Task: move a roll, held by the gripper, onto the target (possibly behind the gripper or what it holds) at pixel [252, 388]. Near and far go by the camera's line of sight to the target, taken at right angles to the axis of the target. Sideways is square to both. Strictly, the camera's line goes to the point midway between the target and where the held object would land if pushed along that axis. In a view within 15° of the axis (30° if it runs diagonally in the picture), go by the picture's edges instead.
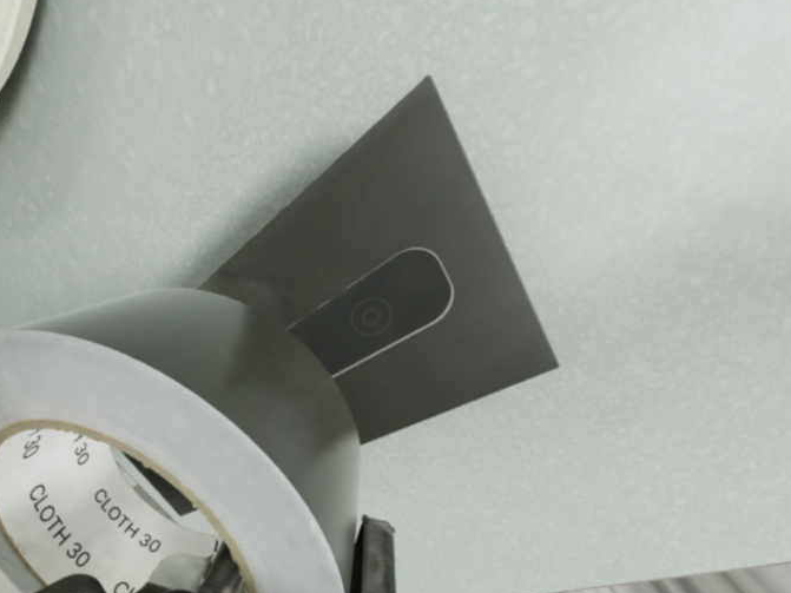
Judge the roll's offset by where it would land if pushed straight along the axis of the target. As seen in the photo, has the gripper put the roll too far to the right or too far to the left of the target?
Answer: It has put it too far to the left.
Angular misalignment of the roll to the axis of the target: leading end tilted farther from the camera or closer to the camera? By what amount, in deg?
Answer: 0.9° farther
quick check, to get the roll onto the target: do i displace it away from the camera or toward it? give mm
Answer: toward the camera, 7.4 mm
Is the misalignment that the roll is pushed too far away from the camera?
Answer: Yes
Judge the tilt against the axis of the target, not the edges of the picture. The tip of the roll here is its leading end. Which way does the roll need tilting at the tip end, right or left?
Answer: Left
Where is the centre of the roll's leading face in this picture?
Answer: (192, 456)
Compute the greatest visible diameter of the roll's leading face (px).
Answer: 327
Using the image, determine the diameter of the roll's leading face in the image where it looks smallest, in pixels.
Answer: 247
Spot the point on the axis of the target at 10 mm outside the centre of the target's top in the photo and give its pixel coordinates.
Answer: (246, 398)
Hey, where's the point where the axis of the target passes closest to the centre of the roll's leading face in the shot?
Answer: (213, 452)
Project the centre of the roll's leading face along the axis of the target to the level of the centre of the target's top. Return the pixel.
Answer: (235, 393)
